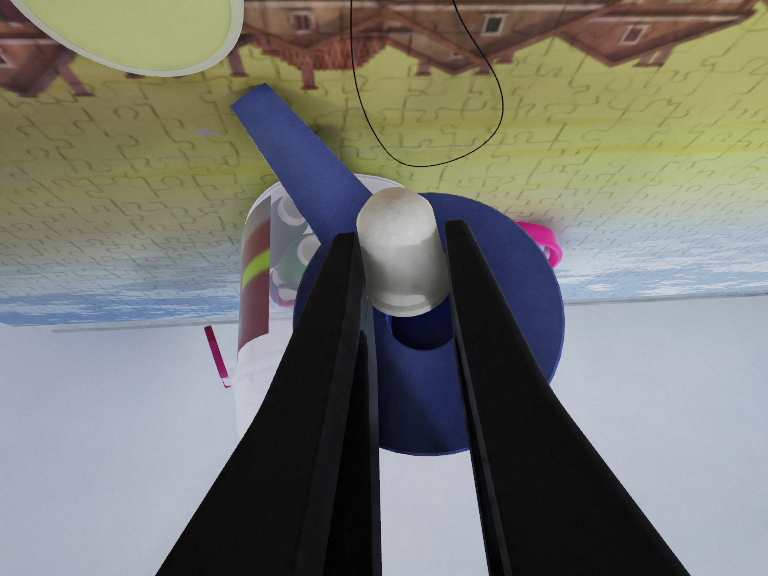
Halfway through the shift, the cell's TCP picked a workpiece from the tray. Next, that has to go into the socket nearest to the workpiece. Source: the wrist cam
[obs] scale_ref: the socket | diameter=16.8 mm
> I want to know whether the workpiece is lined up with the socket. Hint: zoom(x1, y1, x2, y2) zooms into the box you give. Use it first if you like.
zoom(300, 200, 520, 420)
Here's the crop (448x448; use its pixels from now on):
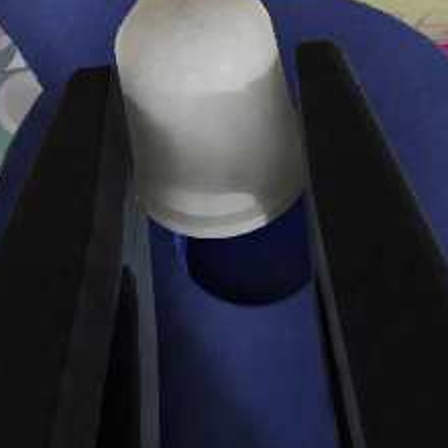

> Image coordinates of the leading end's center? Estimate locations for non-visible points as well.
[219, 162]

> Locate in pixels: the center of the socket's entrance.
[251, 228]

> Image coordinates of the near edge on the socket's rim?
[269, 304]

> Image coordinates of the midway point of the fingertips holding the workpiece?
[210, 90]

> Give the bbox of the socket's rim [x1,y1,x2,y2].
[174, 154, 331, 306]

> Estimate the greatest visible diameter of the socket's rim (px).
157

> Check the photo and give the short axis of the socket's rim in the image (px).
150

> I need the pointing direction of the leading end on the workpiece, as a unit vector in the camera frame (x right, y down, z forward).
[0.18, 0.60, 0.78]

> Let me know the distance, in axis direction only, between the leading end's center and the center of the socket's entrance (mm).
23.4

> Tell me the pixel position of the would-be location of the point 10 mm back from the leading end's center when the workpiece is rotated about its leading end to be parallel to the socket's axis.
[208, 119]

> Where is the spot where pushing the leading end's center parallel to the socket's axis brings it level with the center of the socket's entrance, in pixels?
[237, 232]

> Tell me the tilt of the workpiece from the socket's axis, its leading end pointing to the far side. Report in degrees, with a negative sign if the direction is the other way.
-19

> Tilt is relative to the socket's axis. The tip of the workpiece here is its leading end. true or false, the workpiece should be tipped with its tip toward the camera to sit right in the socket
false

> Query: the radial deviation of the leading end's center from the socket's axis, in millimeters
1.6
